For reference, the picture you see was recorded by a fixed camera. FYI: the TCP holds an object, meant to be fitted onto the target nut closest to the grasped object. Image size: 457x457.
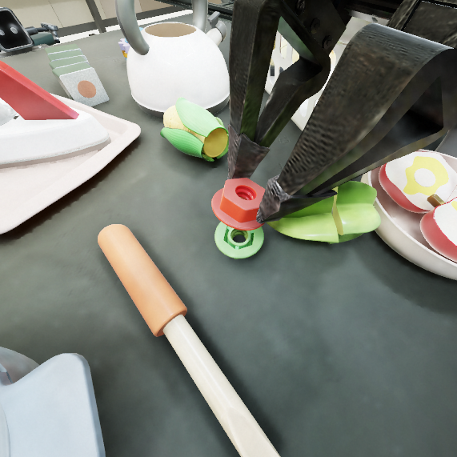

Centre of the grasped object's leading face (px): [240, 208]
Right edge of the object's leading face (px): [267, 213]
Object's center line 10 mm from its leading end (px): [244, 196]
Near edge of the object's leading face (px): [240, 231]
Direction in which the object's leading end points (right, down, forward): [-0.28, 0.66, 0.70]
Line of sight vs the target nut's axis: 28°
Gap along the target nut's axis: 26 mm
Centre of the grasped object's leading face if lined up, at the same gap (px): [240, 212]
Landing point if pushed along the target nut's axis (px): [239, 229]
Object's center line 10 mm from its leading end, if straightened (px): [240, 197]

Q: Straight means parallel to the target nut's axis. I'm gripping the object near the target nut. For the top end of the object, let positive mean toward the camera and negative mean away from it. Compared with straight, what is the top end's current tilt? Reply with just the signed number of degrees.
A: -9

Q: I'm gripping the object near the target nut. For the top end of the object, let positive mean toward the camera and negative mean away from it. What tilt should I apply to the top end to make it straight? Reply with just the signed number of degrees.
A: 9

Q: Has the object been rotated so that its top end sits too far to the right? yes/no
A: yes

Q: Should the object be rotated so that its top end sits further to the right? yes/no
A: no

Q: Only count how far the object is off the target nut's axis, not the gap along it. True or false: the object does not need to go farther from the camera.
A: True

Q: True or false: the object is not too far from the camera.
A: False
